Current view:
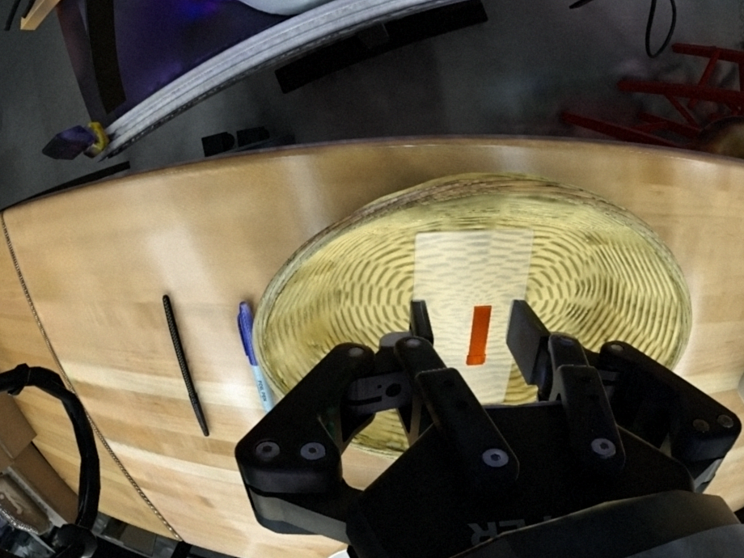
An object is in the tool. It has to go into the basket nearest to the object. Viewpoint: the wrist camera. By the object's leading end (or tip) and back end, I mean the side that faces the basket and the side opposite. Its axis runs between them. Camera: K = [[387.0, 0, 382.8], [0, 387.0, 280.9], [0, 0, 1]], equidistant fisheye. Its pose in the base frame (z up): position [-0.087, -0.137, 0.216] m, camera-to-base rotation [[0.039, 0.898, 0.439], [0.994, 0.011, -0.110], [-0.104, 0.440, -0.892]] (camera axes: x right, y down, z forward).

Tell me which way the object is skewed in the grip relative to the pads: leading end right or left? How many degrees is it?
Unclear from this view: probably between 33 deg left and 12 deg right. I'd look again from closer, or from another side.
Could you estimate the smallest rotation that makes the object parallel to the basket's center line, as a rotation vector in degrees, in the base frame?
[7, 2, 0]
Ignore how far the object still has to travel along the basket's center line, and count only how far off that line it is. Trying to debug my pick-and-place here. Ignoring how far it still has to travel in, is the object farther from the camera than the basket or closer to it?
Closer
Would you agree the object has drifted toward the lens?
Yes
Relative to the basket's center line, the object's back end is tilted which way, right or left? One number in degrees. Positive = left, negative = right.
-8
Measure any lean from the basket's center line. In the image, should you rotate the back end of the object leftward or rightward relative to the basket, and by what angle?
Leftward, 8°
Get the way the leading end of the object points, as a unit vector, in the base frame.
[0.04, -0.13, -0.99]
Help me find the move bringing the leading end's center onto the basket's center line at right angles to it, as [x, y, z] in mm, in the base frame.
[25.5, 13.0, 0.0]
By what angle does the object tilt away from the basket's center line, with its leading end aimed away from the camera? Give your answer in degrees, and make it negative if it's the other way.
1
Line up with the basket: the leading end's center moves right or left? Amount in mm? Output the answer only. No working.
6.8 mm right
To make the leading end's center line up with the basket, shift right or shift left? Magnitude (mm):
6.8 mm right
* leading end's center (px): (466, 326)
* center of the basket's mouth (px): (487, 362)
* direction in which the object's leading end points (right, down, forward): [-0.02, -0.40, 0.92]
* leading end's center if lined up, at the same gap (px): (489, 371)
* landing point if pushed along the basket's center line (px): (465, 318)
